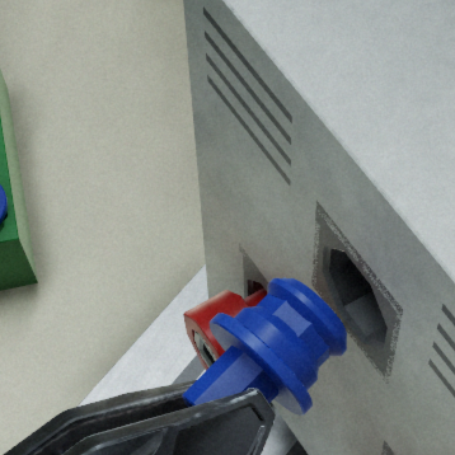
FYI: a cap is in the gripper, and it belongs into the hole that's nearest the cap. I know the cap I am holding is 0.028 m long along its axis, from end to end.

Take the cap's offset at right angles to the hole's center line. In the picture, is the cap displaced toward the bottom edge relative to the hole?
No

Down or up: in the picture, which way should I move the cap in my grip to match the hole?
down

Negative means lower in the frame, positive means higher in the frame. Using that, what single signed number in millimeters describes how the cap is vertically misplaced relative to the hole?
+2 mm

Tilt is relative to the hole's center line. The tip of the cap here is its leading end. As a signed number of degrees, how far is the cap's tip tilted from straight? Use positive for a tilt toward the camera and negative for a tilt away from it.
+4.0°

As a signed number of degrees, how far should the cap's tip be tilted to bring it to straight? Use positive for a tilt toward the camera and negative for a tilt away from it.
-4.0°

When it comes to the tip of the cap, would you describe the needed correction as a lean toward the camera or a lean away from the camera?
Away

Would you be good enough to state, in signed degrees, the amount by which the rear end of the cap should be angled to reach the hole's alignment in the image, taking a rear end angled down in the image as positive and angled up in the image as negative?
-16.3°

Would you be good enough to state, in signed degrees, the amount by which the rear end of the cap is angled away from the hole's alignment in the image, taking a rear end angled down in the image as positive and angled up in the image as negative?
+16.3°

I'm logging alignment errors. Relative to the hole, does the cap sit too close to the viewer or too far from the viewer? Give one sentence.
It sits too close to the viewer.

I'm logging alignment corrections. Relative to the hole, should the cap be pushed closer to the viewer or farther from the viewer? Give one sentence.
It should be pushed farther from the viewer.
